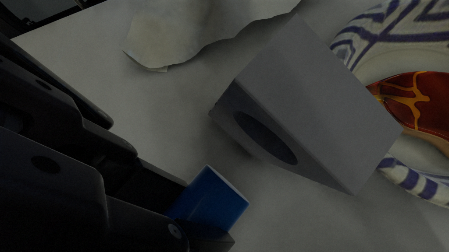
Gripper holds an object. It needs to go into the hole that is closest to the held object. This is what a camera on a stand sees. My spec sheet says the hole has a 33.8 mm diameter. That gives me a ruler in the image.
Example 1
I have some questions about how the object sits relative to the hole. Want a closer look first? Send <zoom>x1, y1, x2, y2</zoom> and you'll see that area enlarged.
<zoom>140, 20, 330, 210</zoom>
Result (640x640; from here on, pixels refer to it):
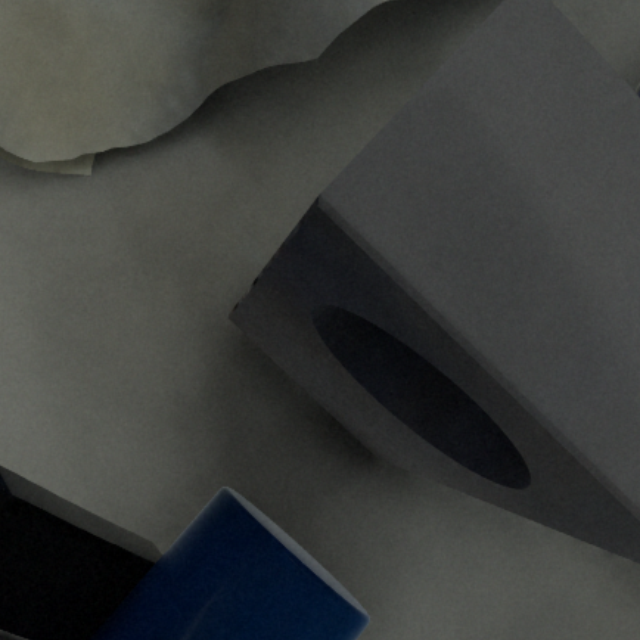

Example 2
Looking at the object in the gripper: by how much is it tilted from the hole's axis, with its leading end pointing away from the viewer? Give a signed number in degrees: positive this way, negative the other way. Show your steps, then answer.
Leading end at (296, 548)
10 mm back along its center line: (252, 602)
If it were straight, that would be at (251, 601)
The difference has a component of 0.2 px toward the viewer
At about 1.25 px/mm, that's 0.2 / 1.25 = 0.2 mm
Its back end leans asin(0.2 / 10) = 1° that way, so its leading end points away from the viewer
Final answer: 1

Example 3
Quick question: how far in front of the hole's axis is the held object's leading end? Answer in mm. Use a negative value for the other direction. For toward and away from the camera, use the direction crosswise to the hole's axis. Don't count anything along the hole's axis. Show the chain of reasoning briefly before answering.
Leading end at (296, 548), hole at (411, 397)
Gap along the axis ≈ 24.7 mm
Pushed straight in, it lands at (401, 425)
Its miss has a component of 27.5 px away from the viewer
Scale that way ≈ 1.44 px/mm
Offset = 27.5 / 1.44 = 19.1 mm
Final answer: -19.1

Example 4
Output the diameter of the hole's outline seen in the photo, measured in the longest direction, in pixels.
280 px

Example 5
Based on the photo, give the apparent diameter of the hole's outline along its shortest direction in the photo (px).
64 px

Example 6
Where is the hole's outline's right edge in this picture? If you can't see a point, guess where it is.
(522, 489)

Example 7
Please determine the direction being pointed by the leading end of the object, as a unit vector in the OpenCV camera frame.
[0.66, -0.74, 0.16]
